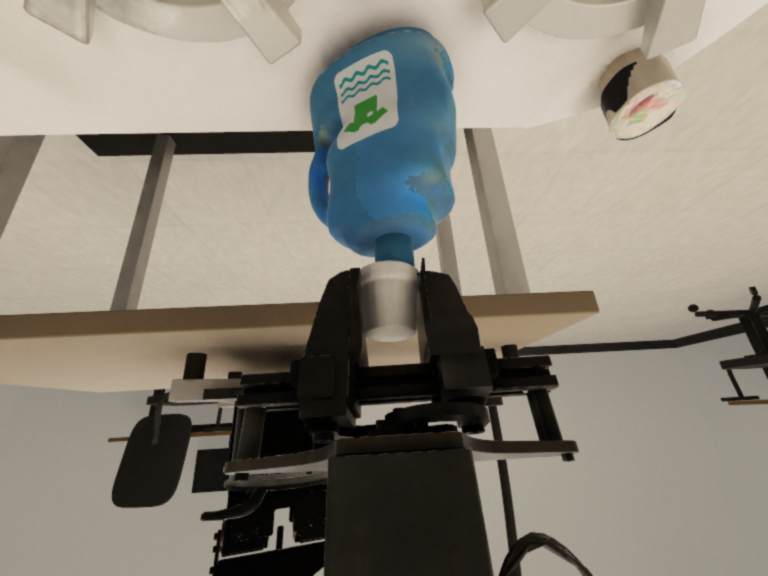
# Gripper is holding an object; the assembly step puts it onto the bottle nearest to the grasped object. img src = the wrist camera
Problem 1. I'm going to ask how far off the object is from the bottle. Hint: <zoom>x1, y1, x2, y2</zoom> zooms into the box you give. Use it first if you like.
<zoom>310, 230, 440, 360</zoom>
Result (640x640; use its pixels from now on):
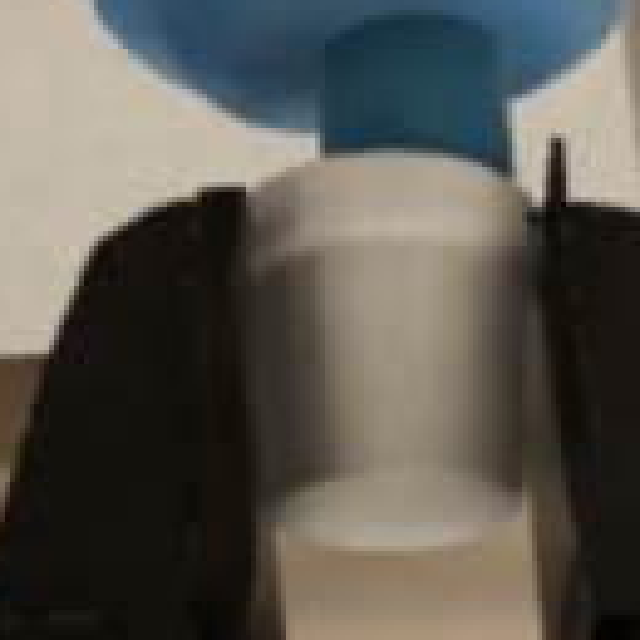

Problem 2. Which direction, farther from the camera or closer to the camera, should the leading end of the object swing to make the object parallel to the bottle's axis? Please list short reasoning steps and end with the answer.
Leading end at (382, 227)
20 mm back along its center line: (393, 464)
If it were straight, that would be at (398, 470)
The difference has a component of 5.6 px closer to the camera
At about 3.47 px/mm, that's 5.6 / 3.47 = 1.6 mm
Its tail end leans asin(1.6 / 20) = 5° that way, so its leading end points farther from the camera
=> closer

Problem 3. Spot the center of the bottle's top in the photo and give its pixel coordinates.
(419, 197)

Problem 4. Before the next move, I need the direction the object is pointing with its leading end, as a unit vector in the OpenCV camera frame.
[-0.04, -0.90, 0.44]

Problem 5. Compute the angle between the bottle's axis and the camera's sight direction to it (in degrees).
65

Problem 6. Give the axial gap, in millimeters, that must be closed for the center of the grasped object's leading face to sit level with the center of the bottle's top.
1.7 mm

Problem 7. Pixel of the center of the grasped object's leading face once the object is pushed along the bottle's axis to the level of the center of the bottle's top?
(381, 208)
